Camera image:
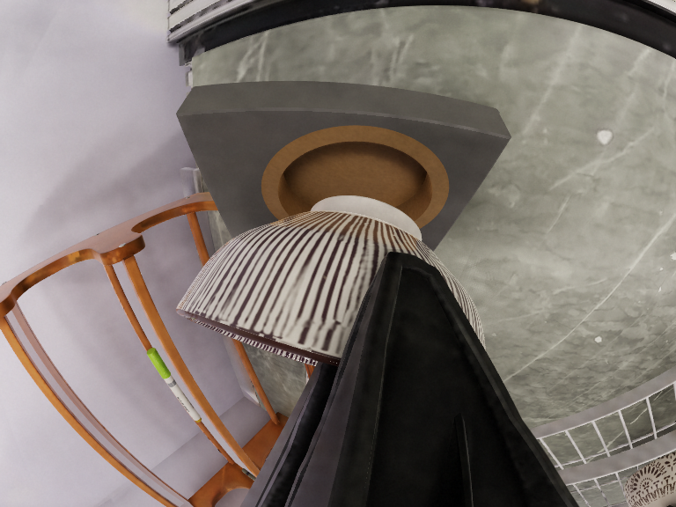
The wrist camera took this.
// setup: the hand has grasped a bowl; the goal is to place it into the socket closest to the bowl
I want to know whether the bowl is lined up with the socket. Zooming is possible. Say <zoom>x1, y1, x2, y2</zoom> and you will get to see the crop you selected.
<zoom>120, 0, 490, 370</zoom>
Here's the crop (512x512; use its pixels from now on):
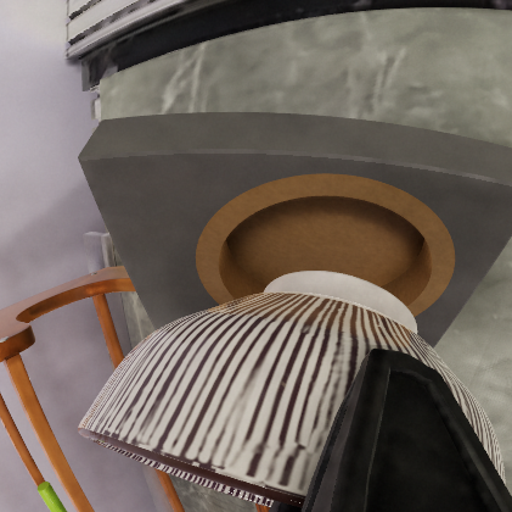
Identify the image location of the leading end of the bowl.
[338, 318]
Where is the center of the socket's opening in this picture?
[325, 276]
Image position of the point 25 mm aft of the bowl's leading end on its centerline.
[318, 391]
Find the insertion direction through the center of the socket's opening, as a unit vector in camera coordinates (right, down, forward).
[0.03, -0.89, 0.45]
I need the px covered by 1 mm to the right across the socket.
2.8
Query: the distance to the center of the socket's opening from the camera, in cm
14.4 cm
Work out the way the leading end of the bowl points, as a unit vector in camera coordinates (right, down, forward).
[0.27, -0.88, 0.39]
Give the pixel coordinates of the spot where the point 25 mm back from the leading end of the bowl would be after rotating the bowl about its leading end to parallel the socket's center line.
[339, 393]
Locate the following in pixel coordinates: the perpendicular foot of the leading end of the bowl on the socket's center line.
[325, 329]
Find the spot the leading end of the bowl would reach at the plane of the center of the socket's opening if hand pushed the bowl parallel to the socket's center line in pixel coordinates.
[337, 264]
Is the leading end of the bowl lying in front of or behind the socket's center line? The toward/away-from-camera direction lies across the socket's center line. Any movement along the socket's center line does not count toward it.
in front
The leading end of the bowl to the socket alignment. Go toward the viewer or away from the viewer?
away
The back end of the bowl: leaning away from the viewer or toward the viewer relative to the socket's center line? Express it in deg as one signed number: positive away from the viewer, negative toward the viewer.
2
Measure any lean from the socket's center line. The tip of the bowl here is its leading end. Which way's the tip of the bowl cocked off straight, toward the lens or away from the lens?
Toward
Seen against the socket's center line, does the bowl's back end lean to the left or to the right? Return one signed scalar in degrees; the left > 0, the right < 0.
14
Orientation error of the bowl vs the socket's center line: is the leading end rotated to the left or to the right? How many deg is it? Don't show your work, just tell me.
14° right
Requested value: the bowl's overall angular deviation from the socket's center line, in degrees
14
